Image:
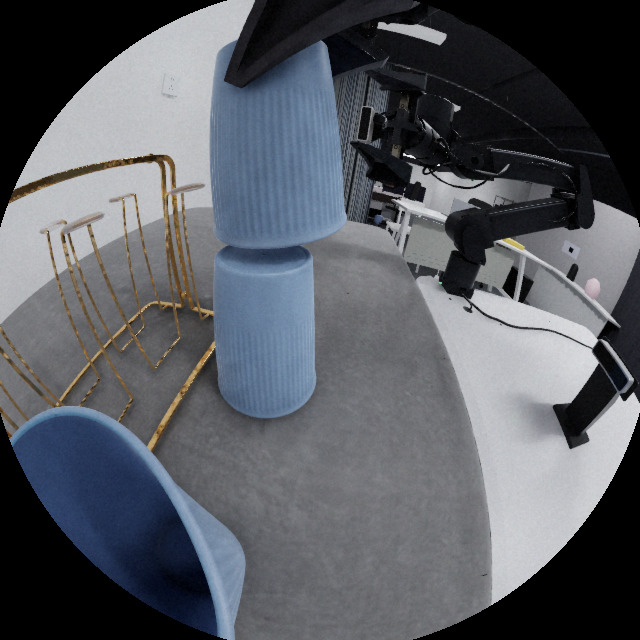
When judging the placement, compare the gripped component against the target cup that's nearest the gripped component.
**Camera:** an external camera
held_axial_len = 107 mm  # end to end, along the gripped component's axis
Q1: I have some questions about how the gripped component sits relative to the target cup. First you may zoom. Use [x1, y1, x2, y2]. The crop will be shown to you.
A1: [150, 30, 460, 340]
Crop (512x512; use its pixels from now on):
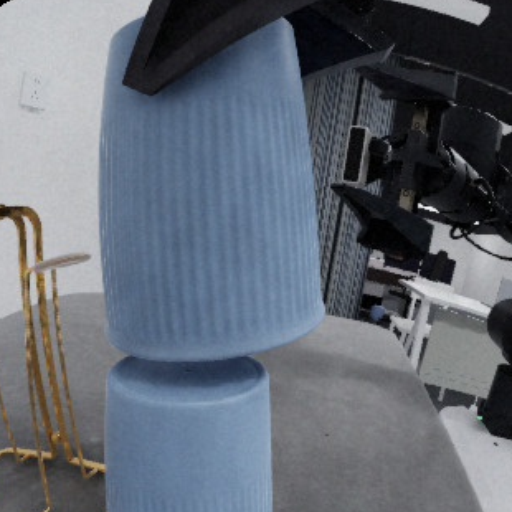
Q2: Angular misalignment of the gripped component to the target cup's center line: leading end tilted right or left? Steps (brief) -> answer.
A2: Leading end at (213, 309)
50 mm back along its center line: (205, 181)
If it were straight, that would be at (225, 182)
The difference has a component of 20.0 px left
At about 2.9 px/mm, that's 20.0 / 2.9 = 6.9 mm
Its tail end leans asin(6.9 / 50) = 8° that way, so its leading end points right
=> right
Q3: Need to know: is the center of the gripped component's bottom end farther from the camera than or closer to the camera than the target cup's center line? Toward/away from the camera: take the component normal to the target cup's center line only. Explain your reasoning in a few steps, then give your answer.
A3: Leading end at (213, 309), target cup at (187, 368)
Gap along the axis ≈ 15.9 mm
Pushed straight on, it lands at (211, 348)
Its miss has a component of 20.2 px farther from the camera
Scale that way ≈ 0.88 px/mm
Offset = 20.2 / 0.88 = 23.0 mm
=> farther
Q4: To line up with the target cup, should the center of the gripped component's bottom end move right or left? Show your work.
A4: Leading end at (213, 309), target cup at (187, 368)
Gap along the axis ≈ 15.9 mm
Pushed straight on, it lands at (211, 348)
Its miss has a component of 22.9 px right
Scale that way ≈ 2.68 px/mm
Offset = 22.9 / 2.68 = 8.5 mm
=> left
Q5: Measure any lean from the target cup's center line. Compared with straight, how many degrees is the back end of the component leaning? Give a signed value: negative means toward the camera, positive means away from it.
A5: -9°
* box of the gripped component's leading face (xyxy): [105, 278, 323, 363]
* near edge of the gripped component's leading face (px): (218, 362)
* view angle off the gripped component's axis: 69 degrees
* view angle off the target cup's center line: 69 degrees
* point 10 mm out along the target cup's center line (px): (188, 340)
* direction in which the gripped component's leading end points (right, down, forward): [-0.01, 0.68, 0.74]
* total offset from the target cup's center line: 24.5 mm
